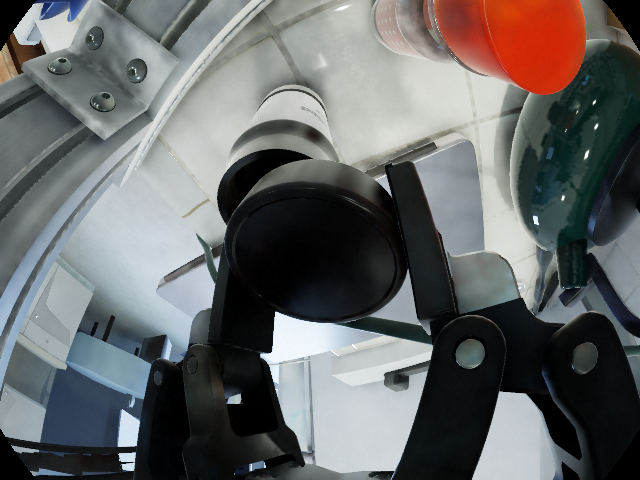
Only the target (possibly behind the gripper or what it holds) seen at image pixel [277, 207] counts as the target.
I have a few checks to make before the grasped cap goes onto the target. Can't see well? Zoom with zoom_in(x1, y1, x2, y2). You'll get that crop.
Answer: zoom_in(60, 10, 450, 400)
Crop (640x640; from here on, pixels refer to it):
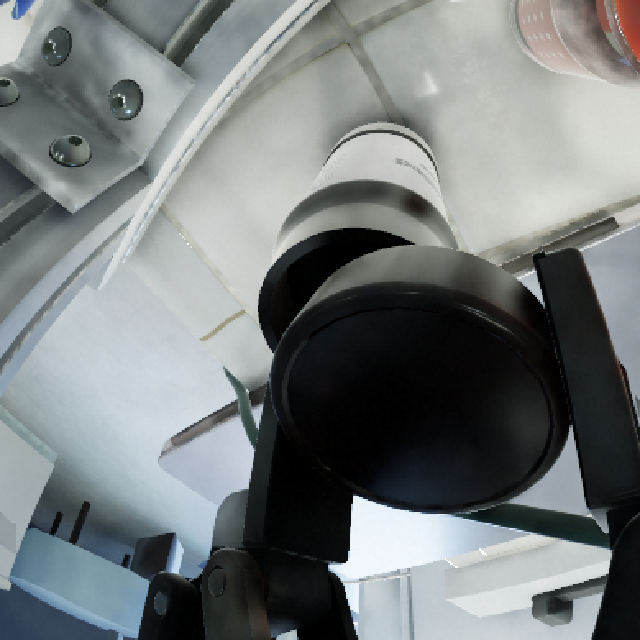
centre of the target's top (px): (357,323)
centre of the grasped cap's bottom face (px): (426,371)
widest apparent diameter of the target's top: 205 px
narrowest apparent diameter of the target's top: 166 px
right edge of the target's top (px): (461,328)
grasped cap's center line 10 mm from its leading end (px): (417,412)
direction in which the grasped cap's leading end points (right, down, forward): [0.15, -0.62, 0.77]
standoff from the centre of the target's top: 13.9 mm
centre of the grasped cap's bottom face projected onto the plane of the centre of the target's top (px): (424,322)

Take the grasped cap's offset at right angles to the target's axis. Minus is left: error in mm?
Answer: 12.8 mm

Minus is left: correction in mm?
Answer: -12.8 mm

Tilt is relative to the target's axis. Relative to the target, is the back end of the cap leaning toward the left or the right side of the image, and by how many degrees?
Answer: Toward the left side, 11 degrees

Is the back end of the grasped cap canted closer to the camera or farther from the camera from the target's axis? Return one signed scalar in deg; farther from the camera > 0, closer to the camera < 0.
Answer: -4

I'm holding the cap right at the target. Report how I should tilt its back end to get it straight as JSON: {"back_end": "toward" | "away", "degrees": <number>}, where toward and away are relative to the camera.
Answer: {"back_end": "away", "degrees": 4}
